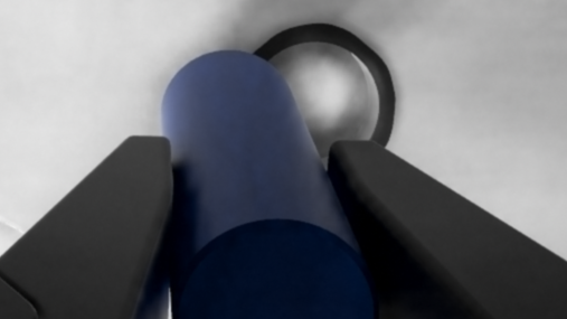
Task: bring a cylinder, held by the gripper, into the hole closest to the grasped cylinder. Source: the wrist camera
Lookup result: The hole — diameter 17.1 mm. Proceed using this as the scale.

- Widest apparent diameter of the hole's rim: 134 px
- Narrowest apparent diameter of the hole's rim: 129 px

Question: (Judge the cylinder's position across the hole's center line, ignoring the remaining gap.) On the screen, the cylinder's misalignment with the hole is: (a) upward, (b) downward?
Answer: (a) upward

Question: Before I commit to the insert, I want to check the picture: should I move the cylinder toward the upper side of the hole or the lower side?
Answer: Move it toward the lower side in the picture.

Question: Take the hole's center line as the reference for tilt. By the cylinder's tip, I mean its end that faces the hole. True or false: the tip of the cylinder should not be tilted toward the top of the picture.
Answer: True

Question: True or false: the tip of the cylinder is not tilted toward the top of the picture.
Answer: False
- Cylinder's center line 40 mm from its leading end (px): (262, 263)
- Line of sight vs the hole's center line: 14°

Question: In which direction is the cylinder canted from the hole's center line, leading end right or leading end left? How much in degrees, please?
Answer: Right, 1°

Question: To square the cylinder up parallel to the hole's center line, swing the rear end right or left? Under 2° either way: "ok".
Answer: ok
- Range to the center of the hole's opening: 14.5 cm
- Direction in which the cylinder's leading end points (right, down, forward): [0.01, -0.24, 0.97]
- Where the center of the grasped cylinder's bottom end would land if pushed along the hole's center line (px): (221, 101)
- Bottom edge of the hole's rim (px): (313, 173)

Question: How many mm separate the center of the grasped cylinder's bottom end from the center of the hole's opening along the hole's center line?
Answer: Hard to tell from nearly end-on: roughly 2 to 18 mm. A look from the side would settle it.
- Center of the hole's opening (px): (314, 108)
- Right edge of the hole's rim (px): (381, 107)
